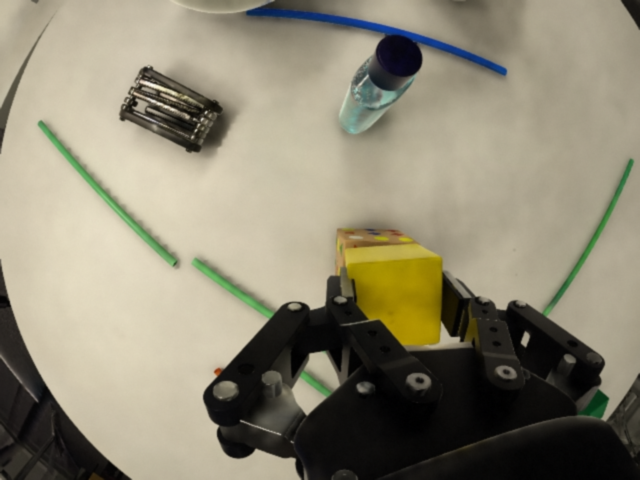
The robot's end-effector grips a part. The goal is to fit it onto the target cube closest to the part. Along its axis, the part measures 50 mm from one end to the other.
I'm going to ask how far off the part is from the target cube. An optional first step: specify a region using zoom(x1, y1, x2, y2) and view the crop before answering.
zoom(280, 160, 450, 330)
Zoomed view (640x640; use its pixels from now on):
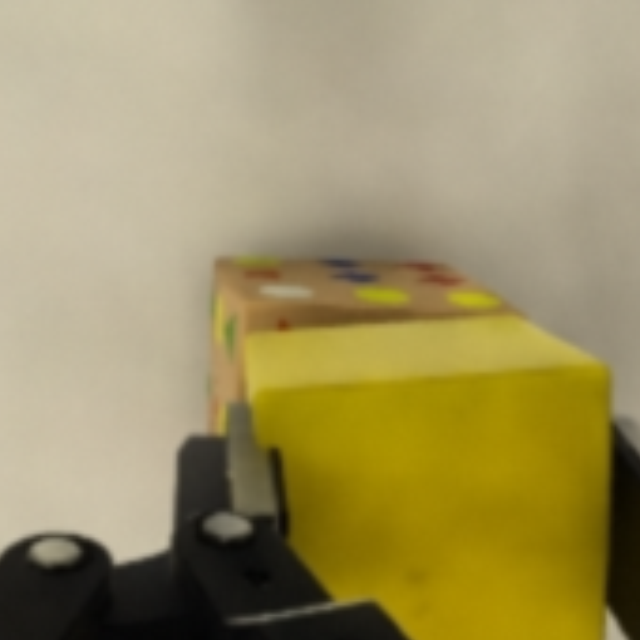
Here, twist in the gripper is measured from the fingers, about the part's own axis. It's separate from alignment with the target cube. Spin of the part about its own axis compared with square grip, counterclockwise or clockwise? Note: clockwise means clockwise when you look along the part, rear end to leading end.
Counterclockwise
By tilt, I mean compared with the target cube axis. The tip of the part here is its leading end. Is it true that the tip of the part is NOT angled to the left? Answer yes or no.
yes
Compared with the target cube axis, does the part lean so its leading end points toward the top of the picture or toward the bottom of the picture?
Down
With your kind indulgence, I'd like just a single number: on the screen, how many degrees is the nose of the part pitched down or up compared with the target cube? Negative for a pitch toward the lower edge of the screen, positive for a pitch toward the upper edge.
-3°
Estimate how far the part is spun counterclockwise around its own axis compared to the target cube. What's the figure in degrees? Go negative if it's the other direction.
+8
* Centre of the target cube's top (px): (375, 451)
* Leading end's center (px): (388, 457)
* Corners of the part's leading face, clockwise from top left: (243, 331), (518, 312), (518, 572), (258, 594)
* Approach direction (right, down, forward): [-0.01, -0.19, 0.98]
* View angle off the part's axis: 18°
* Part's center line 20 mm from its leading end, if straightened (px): (414, 498)
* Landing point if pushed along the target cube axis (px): (382, 449)
